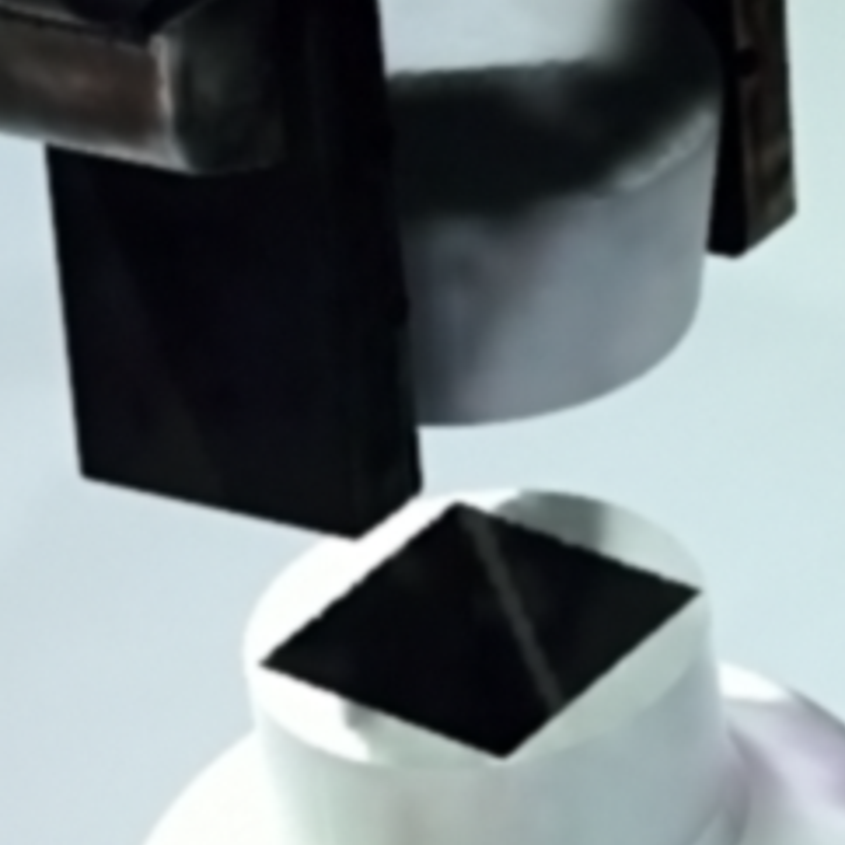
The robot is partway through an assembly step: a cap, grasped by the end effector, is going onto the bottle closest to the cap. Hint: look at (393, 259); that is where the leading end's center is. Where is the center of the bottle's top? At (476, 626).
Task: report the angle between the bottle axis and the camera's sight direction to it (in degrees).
55°
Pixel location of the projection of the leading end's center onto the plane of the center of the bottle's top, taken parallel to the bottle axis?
(450, 628)
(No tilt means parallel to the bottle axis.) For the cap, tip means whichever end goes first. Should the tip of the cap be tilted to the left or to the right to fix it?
The tip should be tilted to the right.
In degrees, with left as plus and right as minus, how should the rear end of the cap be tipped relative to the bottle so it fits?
+12°
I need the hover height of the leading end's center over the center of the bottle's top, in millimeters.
29.0 mm
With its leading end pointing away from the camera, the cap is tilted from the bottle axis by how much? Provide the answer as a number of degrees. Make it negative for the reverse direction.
-1
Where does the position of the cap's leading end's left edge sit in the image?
(84, 251)
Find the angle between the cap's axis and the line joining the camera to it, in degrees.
59°
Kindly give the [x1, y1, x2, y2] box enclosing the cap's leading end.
[85, 100, 700, 427]
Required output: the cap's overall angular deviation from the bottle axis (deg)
12°
